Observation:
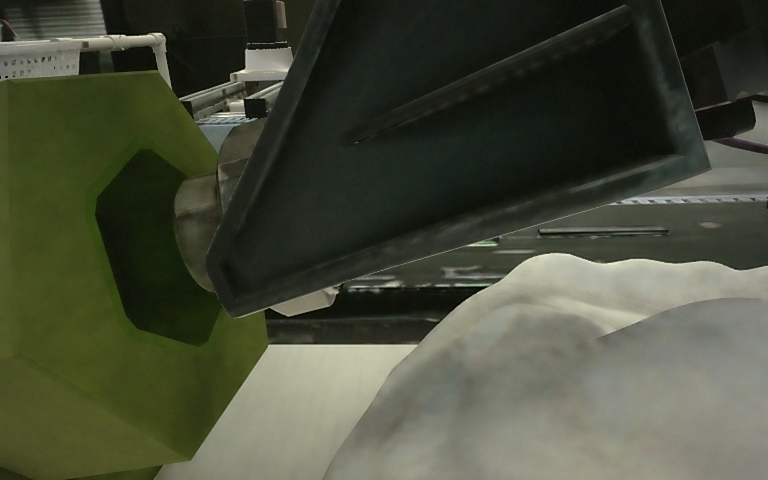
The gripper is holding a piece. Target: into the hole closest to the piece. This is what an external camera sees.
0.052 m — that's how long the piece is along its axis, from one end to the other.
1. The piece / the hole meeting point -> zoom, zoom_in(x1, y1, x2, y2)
zoom_in(0, 60, 370, 430)
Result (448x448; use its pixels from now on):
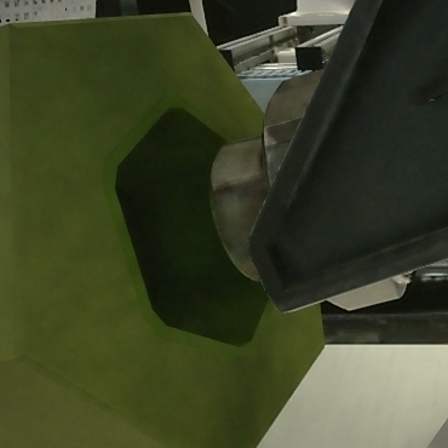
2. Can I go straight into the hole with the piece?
No. Swing the piece's tail end 7.9° nearer to the camera, pivoting on its leading end. Shift the piece 3.8 mm nearer to the camera. Then slide it straight in.
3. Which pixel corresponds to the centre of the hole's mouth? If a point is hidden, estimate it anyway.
[211, 228]
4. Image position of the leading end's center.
[243, 216]
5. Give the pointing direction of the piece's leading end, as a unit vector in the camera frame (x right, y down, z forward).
[-0.96, 0.25, 0.10]
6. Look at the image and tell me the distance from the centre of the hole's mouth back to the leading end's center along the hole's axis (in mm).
4.6
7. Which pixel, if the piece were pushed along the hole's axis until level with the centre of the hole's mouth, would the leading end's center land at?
[222, 222]
